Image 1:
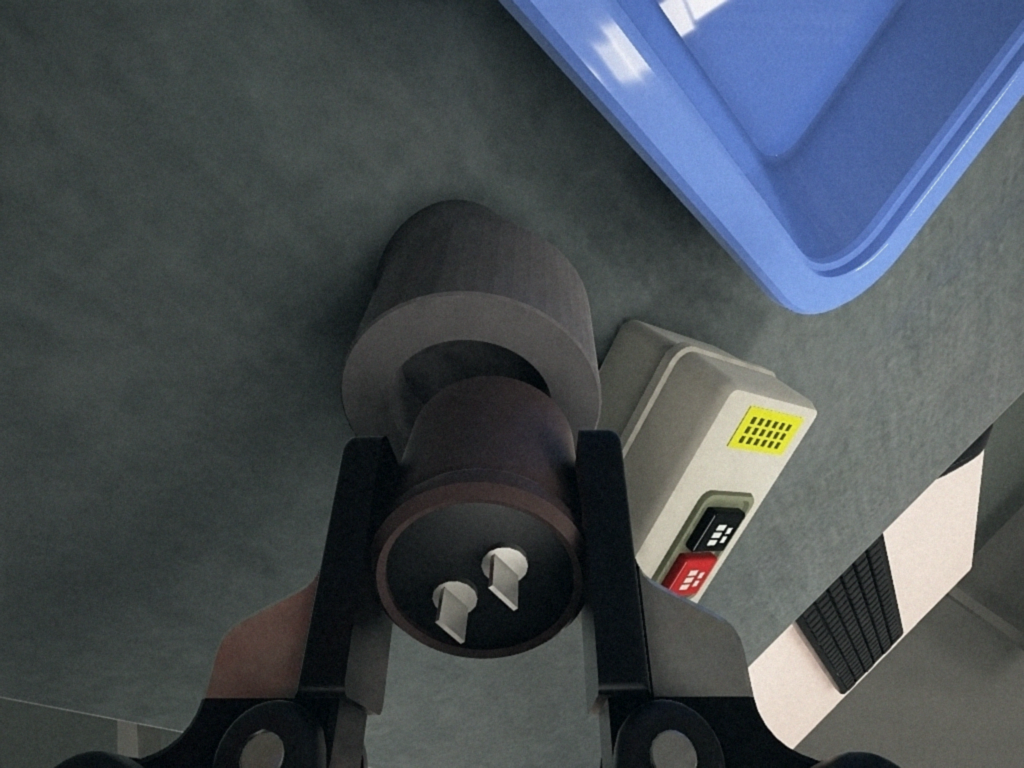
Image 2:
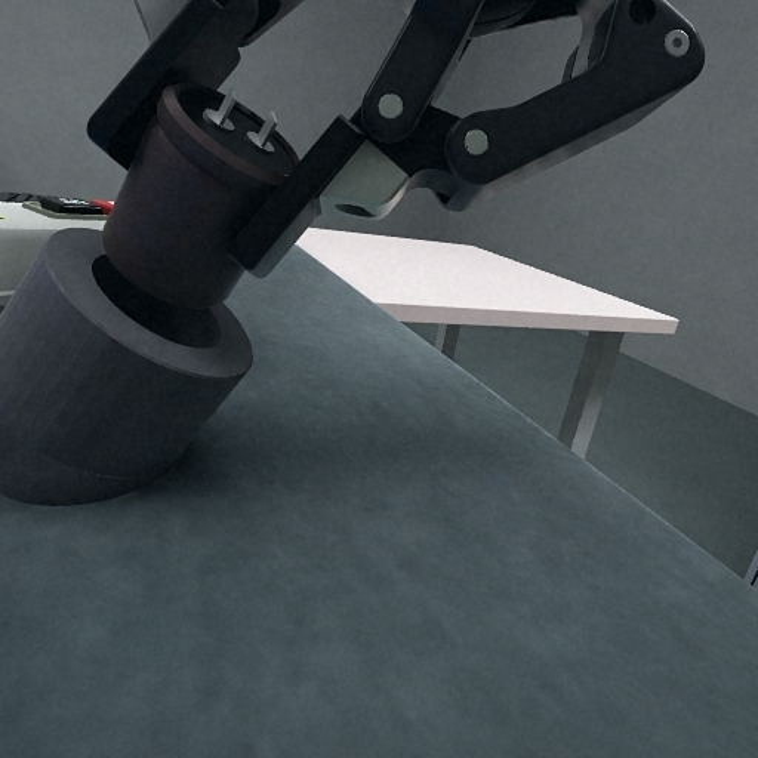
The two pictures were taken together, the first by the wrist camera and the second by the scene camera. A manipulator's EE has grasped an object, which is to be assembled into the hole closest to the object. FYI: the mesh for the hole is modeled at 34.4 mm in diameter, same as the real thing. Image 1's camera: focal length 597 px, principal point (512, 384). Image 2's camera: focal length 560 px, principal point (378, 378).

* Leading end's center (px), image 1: (492, 446)
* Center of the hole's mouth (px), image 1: (470, 408)
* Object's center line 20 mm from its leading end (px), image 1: (486, 505)
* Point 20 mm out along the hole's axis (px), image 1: (460, 477)
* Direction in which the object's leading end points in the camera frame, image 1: [0.02, -0.41, 0.91]
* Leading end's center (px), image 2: (169, 263)
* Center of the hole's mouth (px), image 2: (161, 300)
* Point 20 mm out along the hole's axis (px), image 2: (205, 238)
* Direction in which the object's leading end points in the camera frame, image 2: [-0.59, 0.64, 0.50]
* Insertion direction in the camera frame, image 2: [-0.65, 0.70, 0.29]
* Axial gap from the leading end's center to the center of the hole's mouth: 7.5 mm
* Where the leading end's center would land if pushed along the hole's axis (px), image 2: (153, 285)
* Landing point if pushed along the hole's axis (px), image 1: (494, 422)

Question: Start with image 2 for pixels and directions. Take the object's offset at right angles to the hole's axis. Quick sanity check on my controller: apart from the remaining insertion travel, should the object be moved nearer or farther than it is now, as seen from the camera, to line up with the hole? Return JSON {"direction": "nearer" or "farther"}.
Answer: {"direction": "nearer"}

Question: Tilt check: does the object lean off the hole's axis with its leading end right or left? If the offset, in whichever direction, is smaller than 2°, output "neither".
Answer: Right

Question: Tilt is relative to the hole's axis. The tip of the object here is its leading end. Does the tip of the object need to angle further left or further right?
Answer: Further left

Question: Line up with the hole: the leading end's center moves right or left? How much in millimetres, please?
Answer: 3.4 mm right

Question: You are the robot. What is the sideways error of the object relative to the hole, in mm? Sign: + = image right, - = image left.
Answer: -3.4 mm

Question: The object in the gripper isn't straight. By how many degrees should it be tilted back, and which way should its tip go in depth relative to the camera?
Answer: 12°, tip toward the camera

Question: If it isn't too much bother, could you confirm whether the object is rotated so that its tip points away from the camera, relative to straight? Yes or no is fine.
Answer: Yes

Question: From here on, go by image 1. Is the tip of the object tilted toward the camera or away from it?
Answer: away
